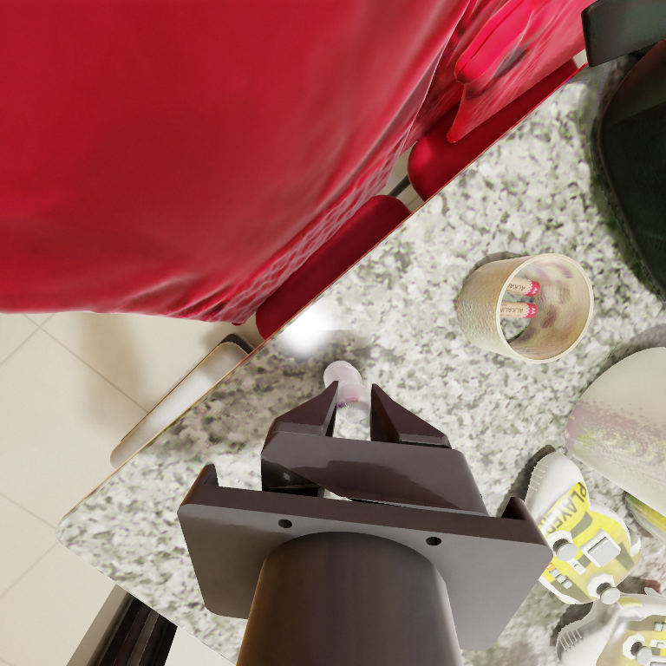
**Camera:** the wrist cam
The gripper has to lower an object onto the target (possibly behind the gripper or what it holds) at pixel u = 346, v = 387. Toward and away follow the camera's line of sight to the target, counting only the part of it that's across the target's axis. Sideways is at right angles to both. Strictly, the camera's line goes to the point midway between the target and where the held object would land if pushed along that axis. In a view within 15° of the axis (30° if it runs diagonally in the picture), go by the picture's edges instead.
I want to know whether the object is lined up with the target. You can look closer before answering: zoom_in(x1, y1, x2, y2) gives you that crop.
zoom_in(290, 340, 390, 440)
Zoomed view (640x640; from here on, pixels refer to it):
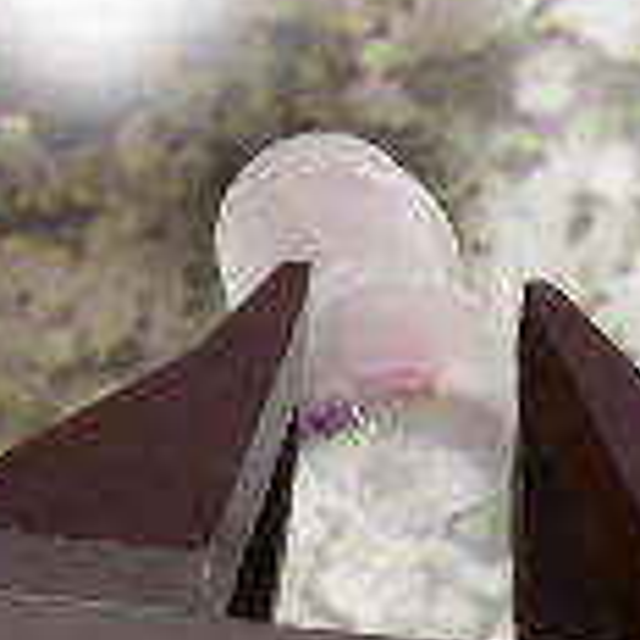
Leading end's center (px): (409, 349)
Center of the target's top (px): (359, 305)
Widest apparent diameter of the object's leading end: 219 px
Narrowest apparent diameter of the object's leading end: 147 px
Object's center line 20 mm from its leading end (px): (404, 514)
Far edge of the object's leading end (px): (462, 413)
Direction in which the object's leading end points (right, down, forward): [0.08, -0.60, 0.80]
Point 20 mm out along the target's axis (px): (395, 368)
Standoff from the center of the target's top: 28 mm
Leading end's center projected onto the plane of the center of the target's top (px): (357, 264)
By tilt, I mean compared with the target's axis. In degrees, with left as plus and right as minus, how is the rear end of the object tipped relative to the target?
+25°
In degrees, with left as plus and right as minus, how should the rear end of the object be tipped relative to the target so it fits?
-25°
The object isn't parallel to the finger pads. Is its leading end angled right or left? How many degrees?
0 degrees
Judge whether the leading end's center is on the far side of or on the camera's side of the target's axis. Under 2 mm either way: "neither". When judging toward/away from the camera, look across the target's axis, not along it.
Camera's side
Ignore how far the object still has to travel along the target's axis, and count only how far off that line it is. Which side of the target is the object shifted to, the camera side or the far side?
The camera side, 5 mm.
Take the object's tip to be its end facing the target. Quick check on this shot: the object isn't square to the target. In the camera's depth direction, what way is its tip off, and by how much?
Toward the camera, 20°
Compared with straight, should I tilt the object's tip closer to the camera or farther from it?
Farther from the camera.
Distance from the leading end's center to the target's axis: 5 mm
